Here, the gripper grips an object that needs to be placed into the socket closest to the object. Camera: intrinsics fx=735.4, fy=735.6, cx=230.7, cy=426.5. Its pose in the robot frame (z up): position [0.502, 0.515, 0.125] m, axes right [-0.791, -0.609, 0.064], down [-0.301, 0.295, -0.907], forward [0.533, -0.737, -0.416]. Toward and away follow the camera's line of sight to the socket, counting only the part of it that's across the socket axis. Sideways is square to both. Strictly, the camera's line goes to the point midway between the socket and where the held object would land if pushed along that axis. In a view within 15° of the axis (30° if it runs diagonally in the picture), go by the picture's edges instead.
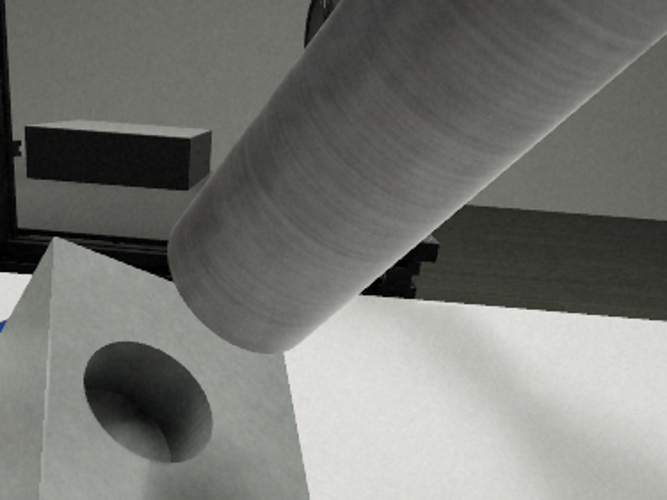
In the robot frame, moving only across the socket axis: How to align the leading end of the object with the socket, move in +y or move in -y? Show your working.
Move right ≈ 1.5 mm, along [-0.73, -0.35, -0.58]
Move away from the camera ≈ 2.1 mm, along [0.27, -0.94, 0.22]
y: 1.5 × -0.35 + 2.1 × -0.94 = -2.5 mm
Final answer: -y
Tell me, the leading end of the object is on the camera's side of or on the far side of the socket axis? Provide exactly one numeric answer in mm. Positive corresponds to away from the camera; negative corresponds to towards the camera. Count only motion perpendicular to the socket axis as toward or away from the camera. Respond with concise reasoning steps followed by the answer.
Leading end at x=239, y=283, socket at x=151, y=399
Gap along the axis ≈ 35.3 mm
Pushed straight in, it lands at x=140, y=400
Its miss has a component of 7.3 px towards the camera
Scale that way ≈ 3.52 px/mm
Offset = 7.3 / 3.52 = 2.1 mm
Final answer: -2.1
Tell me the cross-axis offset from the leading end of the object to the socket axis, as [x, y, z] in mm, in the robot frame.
[-0.5, -2.5, -0.4]
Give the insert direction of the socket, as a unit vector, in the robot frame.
[0.62, 0.00, -0.78]
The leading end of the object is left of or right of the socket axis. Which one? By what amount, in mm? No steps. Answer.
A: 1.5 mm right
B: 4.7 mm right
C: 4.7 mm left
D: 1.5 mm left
D
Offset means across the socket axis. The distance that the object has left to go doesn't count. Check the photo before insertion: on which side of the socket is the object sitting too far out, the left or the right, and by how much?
The left, 1.5 mm
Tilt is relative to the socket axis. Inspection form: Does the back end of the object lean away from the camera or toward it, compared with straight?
The back end leans 9° toward the camera.
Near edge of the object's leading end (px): x=199, y=329
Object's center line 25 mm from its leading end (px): x=332, y=184
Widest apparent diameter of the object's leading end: 171 px
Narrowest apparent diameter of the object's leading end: 113 px
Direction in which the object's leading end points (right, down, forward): [-0.51, 0.41, 0.76]
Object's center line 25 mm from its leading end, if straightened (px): x=335, y=169
